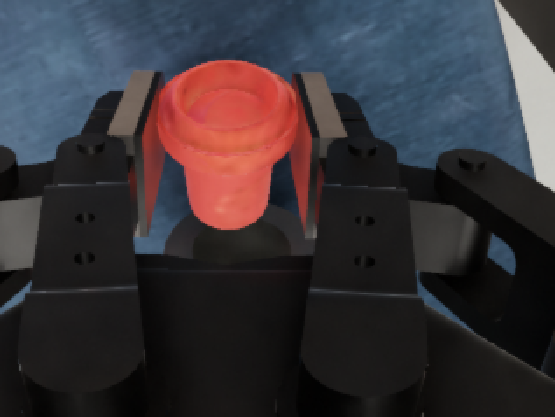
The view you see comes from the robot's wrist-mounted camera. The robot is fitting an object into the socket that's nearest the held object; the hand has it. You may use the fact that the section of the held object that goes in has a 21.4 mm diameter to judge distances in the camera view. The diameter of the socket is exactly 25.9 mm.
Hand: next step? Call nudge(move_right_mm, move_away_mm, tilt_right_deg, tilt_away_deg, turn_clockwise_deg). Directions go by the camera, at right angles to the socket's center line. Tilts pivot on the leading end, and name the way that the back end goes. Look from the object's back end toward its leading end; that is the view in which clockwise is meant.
nudge(3.1, 0.2, 0, 8, 0)
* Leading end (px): (228, 203)
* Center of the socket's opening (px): (241, 249)
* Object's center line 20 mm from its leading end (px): (227, 145)
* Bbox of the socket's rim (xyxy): [192, 216, 290, 285]
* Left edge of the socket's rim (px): (191, 249)
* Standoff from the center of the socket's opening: 16.6 mm
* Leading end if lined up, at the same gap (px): (241, 202)
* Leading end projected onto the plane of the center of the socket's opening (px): (229, 250)
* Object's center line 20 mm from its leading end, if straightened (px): (227, 138)
